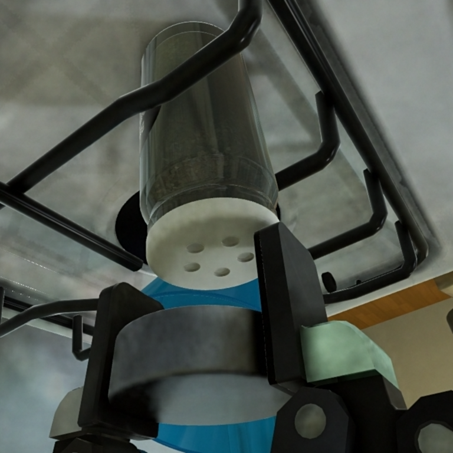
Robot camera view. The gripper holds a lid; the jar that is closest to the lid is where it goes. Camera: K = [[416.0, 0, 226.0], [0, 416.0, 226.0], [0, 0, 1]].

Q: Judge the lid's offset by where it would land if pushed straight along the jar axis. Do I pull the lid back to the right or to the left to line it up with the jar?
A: right
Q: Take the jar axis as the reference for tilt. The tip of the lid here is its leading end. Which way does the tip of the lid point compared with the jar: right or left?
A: Right
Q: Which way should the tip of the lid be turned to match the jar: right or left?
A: Left
